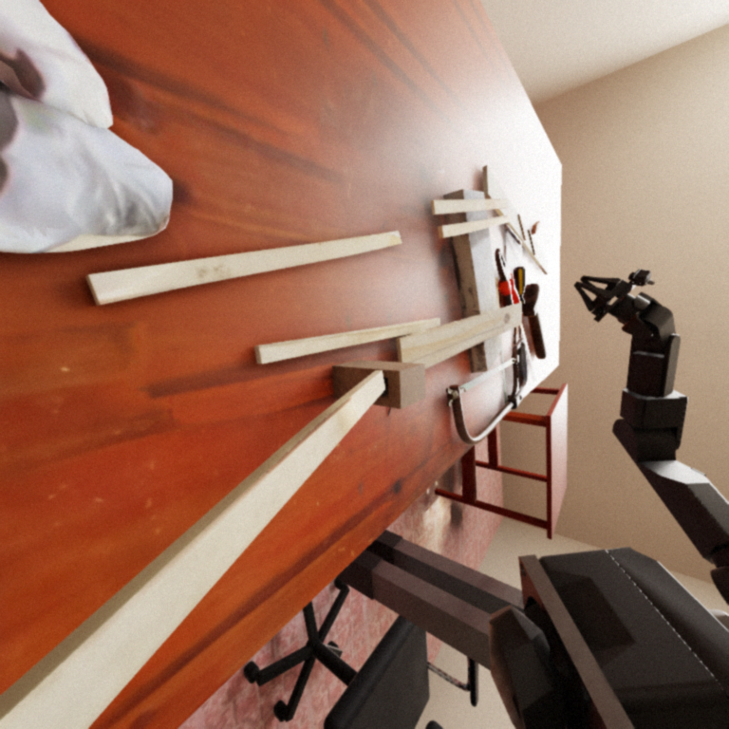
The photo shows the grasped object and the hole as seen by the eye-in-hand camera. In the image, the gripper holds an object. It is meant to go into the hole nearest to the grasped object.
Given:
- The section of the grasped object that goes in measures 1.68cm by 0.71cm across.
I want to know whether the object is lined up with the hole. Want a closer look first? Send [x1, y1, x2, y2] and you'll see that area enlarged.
[320, 330, 420, 430]
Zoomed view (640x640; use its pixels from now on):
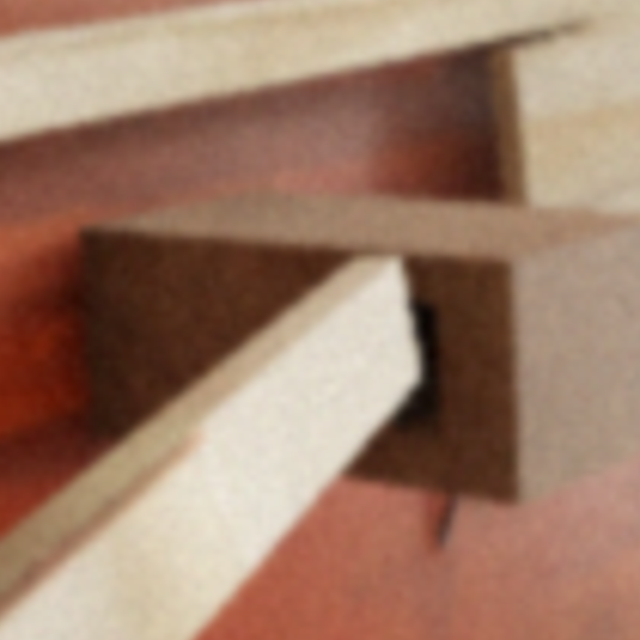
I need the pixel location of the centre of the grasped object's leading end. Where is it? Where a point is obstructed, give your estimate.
(389, 317)
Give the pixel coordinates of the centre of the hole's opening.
(412, 367)
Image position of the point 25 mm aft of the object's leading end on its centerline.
(317, 388)
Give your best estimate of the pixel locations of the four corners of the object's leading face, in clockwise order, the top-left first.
(354, 255), (403, 252), (424, 378), (375, 380)
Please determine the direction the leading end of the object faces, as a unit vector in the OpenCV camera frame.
[0.37, -0.28, 0.89]
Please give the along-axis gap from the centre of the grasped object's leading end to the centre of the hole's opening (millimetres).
15
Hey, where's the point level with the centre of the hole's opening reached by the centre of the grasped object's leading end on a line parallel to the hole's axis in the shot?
(457, 296)
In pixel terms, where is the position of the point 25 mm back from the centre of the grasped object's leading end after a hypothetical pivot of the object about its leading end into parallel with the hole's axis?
(260, 355)
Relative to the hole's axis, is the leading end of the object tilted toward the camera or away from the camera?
away
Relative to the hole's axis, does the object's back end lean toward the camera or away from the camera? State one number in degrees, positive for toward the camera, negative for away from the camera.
13
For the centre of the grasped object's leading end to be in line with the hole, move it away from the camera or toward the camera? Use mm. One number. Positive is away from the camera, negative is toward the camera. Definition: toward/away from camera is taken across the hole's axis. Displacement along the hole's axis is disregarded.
11
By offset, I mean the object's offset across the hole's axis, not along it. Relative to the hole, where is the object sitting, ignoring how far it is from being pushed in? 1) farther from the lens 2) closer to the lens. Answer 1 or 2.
2
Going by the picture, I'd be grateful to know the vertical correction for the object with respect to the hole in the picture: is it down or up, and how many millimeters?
Down, 7 mm
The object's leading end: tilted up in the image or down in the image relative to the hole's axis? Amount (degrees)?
13° up
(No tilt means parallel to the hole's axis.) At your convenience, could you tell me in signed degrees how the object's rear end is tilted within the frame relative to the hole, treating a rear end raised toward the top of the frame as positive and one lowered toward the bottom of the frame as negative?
-13°
